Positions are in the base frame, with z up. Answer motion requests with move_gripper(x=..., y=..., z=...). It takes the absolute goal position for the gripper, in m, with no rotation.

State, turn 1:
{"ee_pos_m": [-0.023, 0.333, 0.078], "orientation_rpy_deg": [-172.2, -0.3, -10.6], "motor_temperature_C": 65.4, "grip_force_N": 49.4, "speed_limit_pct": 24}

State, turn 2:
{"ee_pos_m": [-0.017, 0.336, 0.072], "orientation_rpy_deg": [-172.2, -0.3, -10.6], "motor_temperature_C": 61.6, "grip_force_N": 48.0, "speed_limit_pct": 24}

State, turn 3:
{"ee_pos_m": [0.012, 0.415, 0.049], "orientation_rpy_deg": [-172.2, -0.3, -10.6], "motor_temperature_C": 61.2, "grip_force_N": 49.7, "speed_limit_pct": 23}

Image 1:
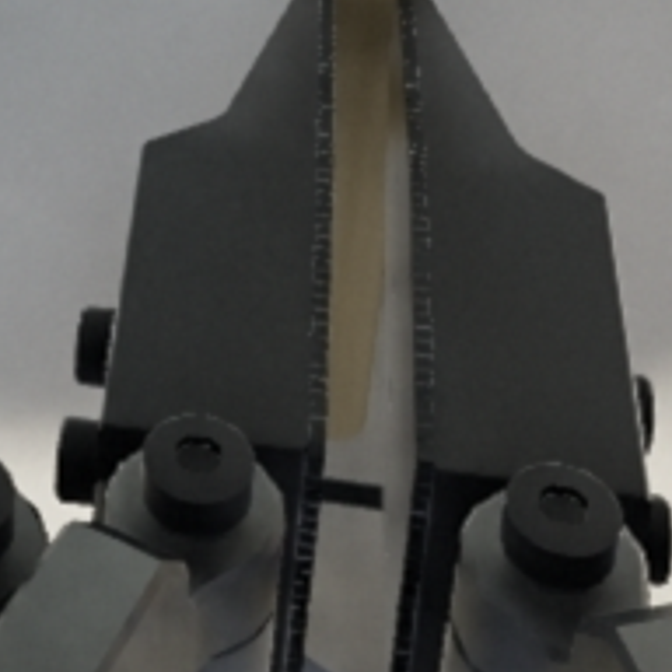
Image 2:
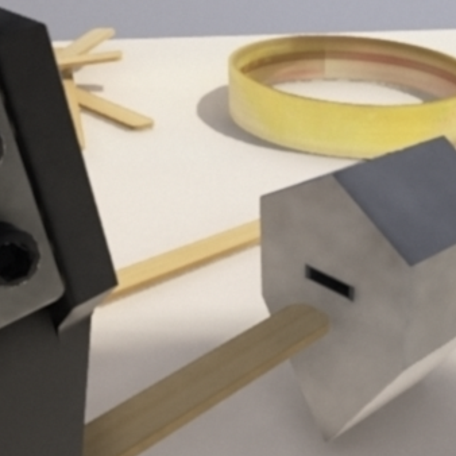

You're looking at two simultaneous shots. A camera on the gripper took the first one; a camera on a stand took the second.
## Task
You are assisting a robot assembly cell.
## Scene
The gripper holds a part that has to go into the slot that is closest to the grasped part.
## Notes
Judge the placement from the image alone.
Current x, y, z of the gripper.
[0.012, 0.415, 0.049]
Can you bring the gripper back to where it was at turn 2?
move_gripper(x=-0.017, y=0.336, z=0.072)
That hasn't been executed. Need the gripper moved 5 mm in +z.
move_gripper(x=0.012, y=0.415, z=0.054)
